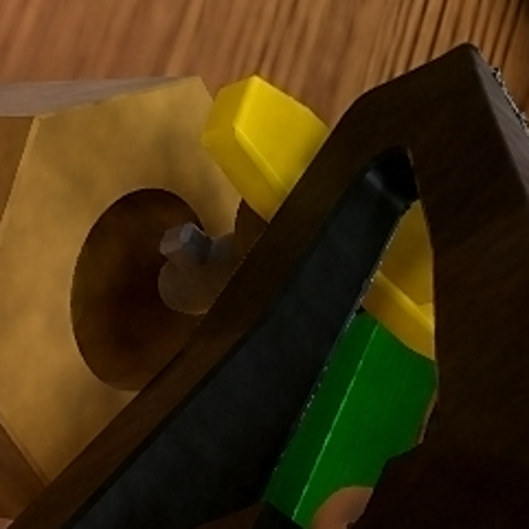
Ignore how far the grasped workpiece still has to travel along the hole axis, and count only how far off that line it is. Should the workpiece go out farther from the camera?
No
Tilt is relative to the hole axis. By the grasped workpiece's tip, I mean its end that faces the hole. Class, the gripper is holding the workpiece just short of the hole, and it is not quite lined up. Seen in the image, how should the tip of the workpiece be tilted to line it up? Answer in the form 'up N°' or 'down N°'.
up 14°
